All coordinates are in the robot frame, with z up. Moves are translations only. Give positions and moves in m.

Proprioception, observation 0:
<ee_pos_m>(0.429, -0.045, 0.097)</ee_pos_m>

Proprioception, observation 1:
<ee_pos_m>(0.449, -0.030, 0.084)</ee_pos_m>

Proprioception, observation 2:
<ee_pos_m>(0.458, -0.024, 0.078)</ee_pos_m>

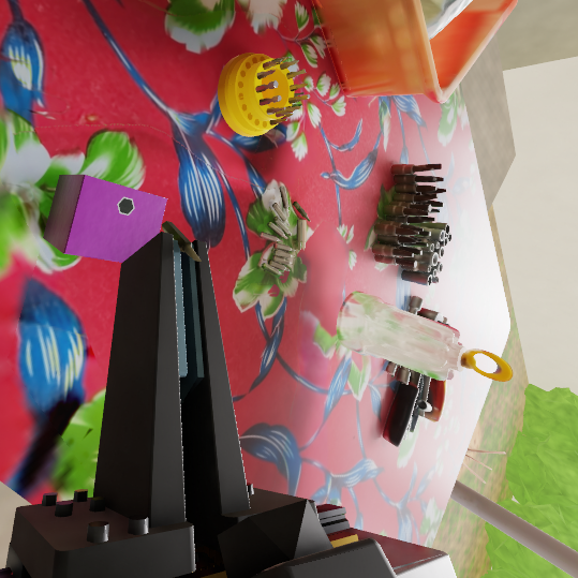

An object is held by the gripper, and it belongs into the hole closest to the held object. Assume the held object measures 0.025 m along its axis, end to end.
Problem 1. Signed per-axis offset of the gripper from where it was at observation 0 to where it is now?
(0.029, 0.021, -0.019)

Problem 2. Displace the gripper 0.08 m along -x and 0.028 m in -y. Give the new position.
(0.378, -0.052, 0.078)
